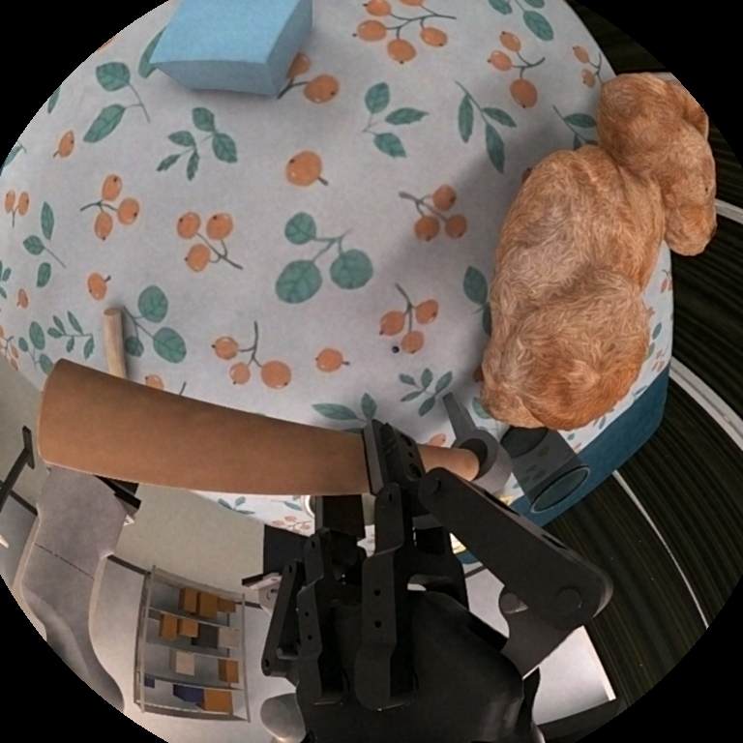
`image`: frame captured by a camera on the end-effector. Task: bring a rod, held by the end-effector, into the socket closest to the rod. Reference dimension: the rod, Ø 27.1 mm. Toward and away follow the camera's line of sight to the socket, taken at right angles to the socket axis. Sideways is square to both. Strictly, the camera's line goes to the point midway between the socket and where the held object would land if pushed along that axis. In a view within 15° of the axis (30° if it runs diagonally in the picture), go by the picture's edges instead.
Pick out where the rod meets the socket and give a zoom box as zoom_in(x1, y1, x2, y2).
zoom_in(380, 380, 540, 540)
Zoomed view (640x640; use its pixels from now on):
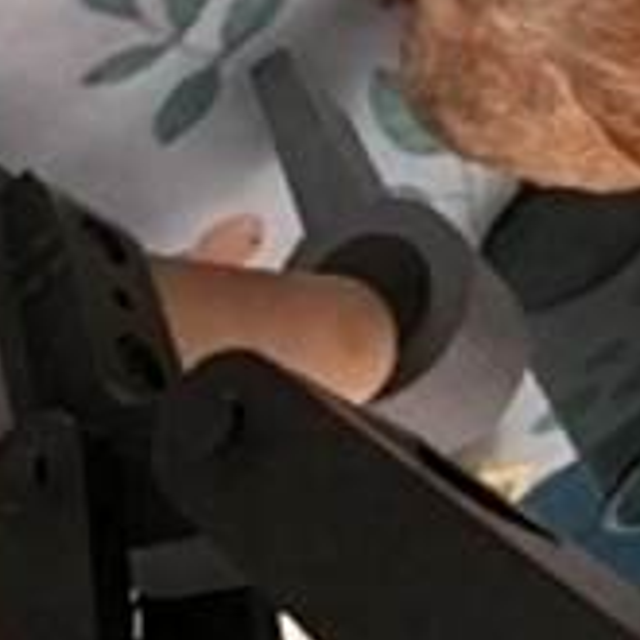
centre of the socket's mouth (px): (364, 298)
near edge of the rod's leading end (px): (385, 382)
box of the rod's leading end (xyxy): [273, 278, 397, 410]
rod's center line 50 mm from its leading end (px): (221, 345)
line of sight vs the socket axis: 34°
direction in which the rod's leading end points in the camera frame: [0.64, 0.27, 0.72]
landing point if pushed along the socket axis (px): (355, 361)
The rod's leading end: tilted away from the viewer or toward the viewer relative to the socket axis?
away
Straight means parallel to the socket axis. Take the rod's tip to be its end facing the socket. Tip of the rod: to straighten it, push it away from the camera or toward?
Toward
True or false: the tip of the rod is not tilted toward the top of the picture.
False
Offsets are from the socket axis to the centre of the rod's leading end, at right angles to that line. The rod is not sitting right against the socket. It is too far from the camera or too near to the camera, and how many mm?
Too near to the camera, by 8.5 mm.
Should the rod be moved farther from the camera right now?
Yes
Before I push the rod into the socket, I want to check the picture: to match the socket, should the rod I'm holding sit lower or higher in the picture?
higher
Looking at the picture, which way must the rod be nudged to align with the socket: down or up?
Up
